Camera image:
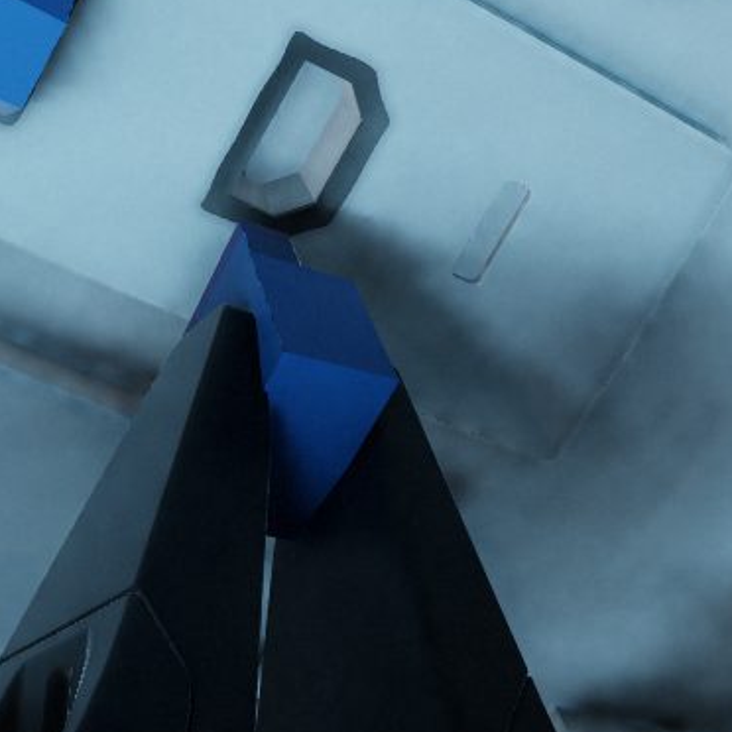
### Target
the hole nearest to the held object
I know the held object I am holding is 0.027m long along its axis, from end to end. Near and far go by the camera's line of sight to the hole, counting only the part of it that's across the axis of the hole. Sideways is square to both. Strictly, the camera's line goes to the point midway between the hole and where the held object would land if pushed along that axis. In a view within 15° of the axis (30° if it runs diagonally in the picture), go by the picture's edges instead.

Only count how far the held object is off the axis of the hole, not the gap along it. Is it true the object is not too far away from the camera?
No
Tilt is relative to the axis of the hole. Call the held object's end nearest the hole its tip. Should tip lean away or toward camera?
away
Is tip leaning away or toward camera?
toward
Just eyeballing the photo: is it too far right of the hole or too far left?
It's too far left.
